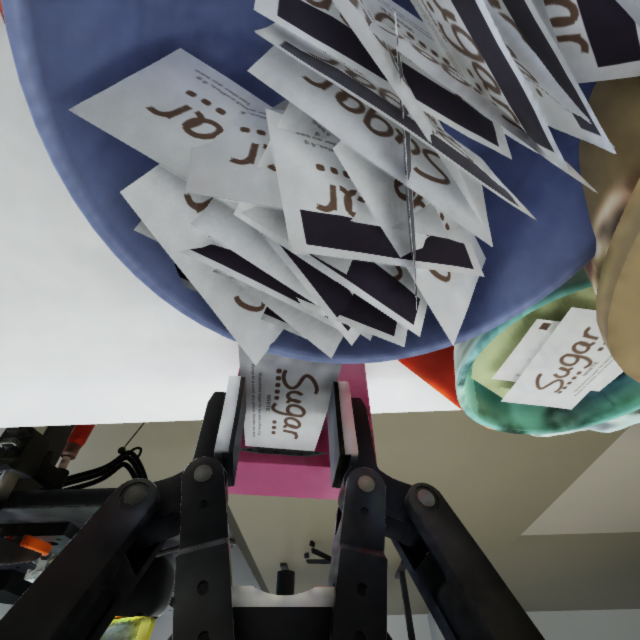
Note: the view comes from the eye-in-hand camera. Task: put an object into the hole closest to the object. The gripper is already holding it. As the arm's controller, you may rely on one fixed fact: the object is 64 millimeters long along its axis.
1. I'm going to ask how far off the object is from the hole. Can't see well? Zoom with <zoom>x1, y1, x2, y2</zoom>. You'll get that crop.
<zoom>210, 320, 360, 470</zoom>
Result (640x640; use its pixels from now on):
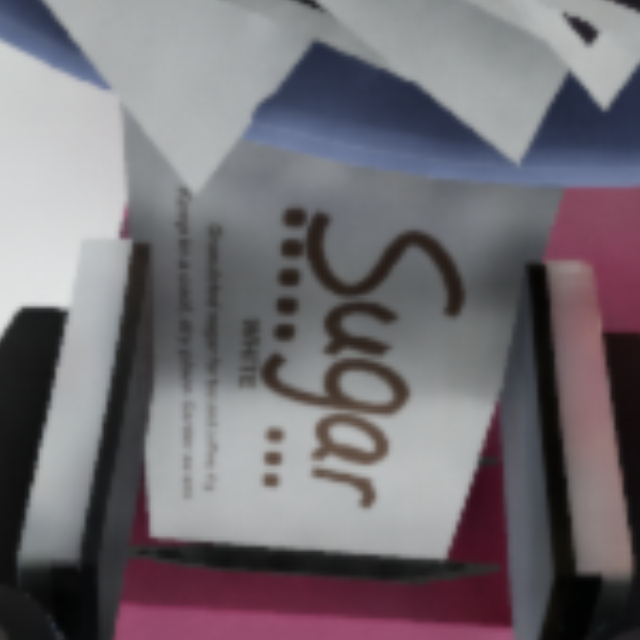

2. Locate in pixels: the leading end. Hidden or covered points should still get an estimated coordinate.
[299, 548]

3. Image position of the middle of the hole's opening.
[302, 561]

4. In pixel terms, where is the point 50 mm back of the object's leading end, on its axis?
[343, 217]

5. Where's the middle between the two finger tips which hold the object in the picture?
[341, 297]

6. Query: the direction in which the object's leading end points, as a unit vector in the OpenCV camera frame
[-0.15, 0.83, 0.54]

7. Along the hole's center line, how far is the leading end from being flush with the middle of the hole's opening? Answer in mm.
2.4 mm

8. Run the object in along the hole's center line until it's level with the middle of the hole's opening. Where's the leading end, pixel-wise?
[298, 558]

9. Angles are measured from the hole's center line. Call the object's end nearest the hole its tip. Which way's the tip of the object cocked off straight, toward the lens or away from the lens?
Toward

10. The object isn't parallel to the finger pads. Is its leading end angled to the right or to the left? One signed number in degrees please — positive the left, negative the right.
2

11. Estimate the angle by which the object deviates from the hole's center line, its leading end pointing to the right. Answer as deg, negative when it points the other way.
-1
